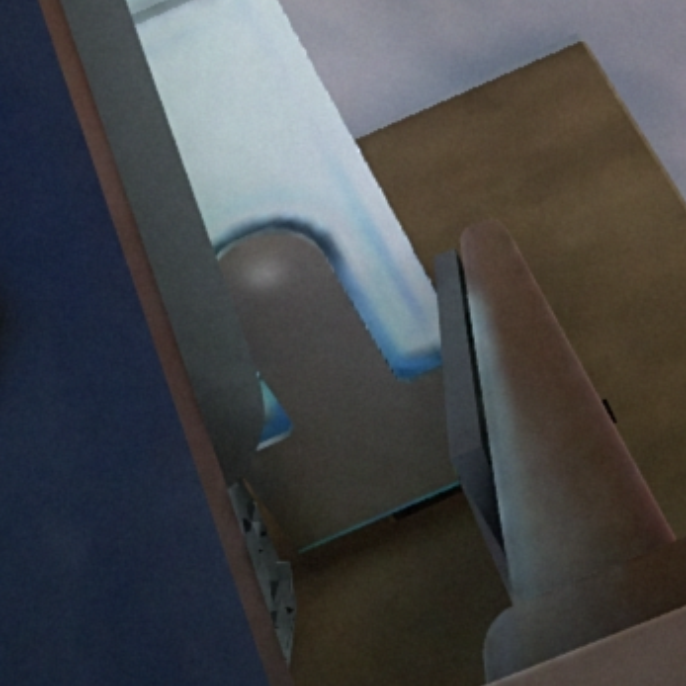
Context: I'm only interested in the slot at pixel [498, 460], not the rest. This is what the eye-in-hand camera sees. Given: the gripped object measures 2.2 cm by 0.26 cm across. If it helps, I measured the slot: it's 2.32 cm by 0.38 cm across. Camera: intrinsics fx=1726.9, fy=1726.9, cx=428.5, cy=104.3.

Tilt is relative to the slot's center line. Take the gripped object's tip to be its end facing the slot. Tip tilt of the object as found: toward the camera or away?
As found, the tip is tilted 13° away from the camera.
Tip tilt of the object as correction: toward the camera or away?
As correction, the tip should be tilted 13° toward the camera.
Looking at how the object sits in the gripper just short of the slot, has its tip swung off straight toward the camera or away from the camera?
Its tip has swung 13° away from the camera.
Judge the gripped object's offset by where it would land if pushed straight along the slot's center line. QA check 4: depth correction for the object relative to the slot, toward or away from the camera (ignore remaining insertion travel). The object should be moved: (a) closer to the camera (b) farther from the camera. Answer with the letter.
b
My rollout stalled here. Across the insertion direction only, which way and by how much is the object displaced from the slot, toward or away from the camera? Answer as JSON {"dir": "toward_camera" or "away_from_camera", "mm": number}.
{"dir": "toward_camera", "mm": 2.4}
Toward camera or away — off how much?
2.4 mm toward the camera.
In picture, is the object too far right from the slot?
No
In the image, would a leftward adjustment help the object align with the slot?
No
